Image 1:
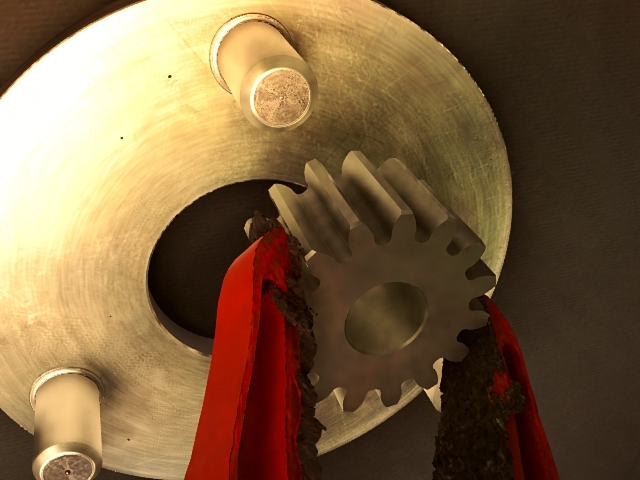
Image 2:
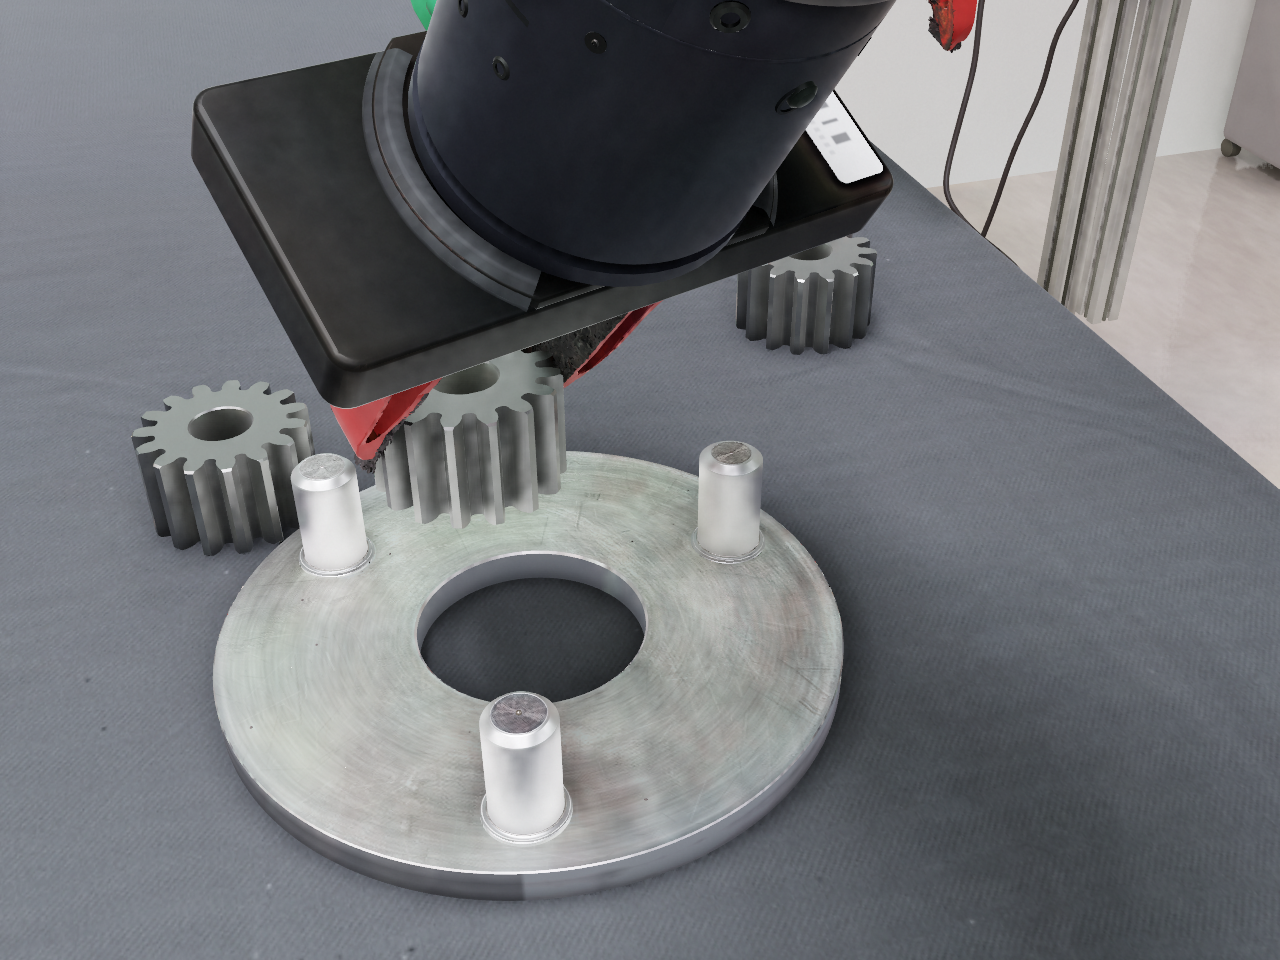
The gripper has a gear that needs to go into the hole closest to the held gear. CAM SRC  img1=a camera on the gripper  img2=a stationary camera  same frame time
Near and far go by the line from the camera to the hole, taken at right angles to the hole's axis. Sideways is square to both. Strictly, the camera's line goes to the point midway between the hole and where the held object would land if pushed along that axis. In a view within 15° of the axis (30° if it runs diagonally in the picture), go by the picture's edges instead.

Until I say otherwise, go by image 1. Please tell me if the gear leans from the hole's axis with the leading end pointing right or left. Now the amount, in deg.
left, 1 degree

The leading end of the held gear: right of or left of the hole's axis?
right

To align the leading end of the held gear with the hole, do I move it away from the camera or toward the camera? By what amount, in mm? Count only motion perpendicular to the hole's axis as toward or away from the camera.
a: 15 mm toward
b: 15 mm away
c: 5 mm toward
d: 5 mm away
b

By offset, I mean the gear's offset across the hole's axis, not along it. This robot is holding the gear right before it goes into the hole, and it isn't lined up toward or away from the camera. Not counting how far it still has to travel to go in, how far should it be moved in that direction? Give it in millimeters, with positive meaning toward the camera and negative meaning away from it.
-15 mm
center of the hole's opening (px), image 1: [255, 275]
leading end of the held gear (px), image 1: [341, 247]
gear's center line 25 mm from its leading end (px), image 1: [386, 319]
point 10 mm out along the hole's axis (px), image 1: [264, 299]
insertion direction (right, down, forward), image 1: [-0.28, -0.50, 0.82]
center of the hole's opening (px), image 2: [531, 622]
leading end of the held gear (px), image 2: [471, 473]
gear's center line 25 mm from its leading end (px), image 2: [463, 376]
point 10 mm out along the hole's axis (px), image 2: [529, 587]
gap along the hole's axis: 26 mm
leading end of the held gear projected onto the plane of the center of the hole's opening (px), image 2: [480, 564]
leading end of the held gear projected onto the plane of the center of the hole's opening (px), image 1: [306, 191]

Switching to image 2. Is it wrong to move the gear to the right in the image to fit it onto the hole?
No

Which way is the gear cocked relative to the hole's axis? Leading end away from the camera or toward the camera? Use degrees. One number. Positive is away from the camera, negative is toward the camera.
-1

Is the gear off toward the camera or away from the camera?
away from the camera

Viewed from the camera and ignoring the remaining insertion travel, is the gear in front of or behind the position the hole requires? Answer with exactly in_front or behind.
behind
